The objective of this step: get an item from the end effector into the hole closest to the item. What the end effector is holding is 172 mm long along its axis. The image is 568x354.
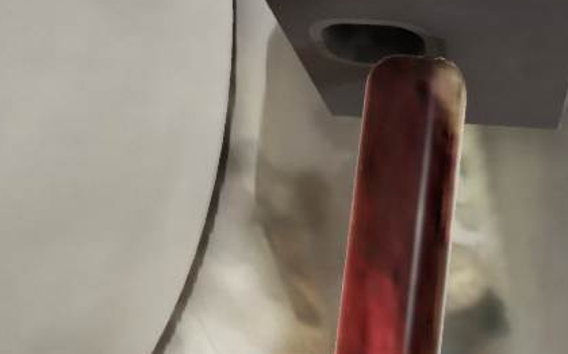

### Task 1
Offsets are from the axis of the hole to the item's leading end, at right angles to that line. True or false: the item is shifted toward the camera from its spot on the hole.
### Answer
True
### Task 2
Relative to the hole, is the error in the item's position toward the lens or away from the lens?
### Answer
Toward the lens
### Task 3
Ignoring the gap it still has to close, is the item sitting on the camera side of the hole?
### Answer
Yes
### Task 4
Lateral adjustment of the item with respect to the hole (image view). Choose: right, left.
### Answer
Left
